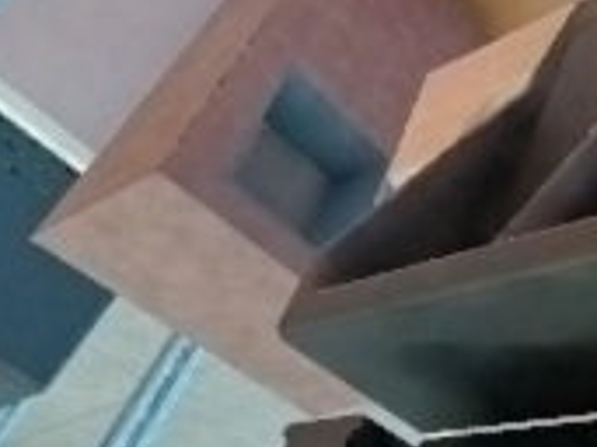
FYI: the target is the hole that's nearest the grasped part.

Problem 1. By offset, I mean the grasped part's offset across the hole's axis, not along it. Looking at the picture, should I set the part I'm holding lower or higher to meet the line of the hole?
higher
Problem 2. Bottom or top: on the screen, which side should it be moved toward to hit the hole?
top
